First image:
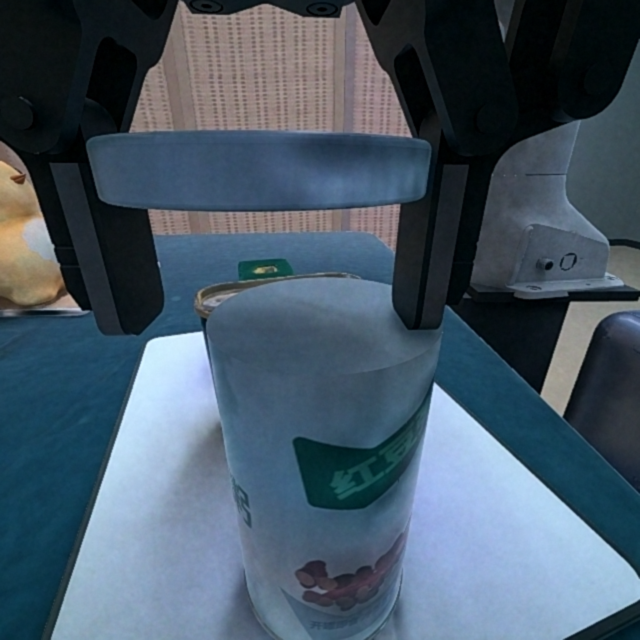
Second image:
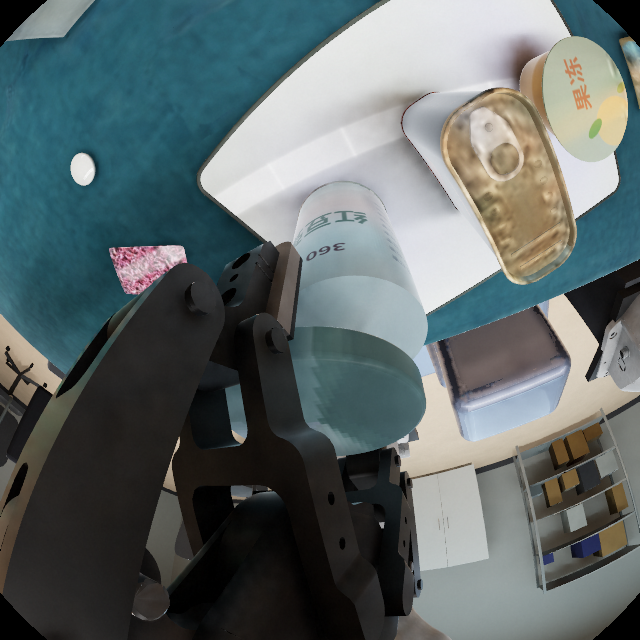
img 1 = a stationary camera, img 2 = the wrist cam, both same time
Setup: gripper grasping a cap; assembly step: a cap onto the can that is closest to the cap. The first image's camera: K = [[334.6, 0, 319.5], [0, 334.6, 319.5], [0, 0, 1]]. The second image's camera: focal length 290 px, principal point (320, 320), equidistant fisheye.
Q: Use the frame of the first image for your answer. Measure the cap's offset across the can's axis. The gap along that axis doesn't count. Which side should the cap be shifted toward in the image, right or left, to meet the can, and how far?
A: Right, 12.1 mm
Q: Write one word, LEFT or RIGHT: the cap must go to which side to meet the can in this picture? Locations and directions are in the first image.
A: RIGHT
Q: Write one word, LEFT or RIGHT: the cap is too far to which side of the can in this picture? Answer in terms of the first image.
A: LEFT
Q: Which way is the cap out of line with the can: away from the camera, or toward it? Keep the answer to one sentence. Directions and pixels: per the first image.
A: It is out of line toward the camera.
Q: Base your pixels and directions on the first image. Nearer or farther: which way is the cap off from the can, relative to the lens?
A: Nearer
